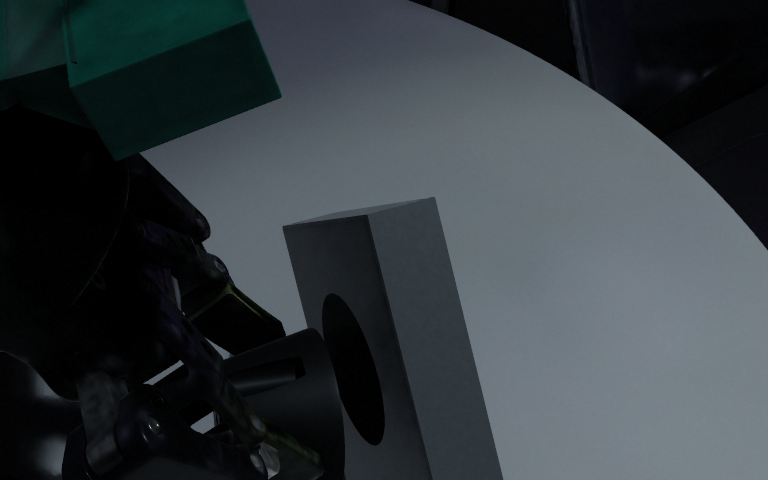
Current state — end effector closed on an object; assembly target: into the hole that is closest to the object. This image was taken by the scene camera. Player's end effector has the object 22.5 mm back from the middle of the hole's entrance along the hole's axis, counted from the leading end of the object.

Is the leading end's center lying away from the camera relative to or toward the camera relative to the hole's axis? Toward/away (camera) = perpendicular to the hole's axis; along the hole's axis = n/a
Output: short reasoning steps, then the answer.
Leading end at (321, 409), hole at (351, 369)
Gap along the axis ≈ 22.5 mm
Pushed straight in, it lands at (375, 391)
Its miss has a component of 15.8 px toward the camera
Scale that way ≈ 0.71 px/mm
Offset = 15.8 / 0.71 = 22.3 mm
=> toward
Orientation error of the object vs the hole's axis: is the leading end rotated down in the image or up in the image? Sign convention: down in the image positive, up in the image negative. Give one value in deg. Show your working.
Leading end at (321, 409)
20 mm back along its center line: (269, 417)
If it were straight, that would be at (271, 426)
The difference has a component of 8.4 px up in the image
At about 2.71 px/mm, that's 8.4 / 2.71 = 3.1 mm
Its rear end leans asin(3.1 / 20) = 9° that way, so its leading end points down in the image
=> 9
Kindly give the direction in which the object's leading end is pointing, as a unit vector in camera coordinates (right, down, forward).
[0.95, -0.10, 0.31]
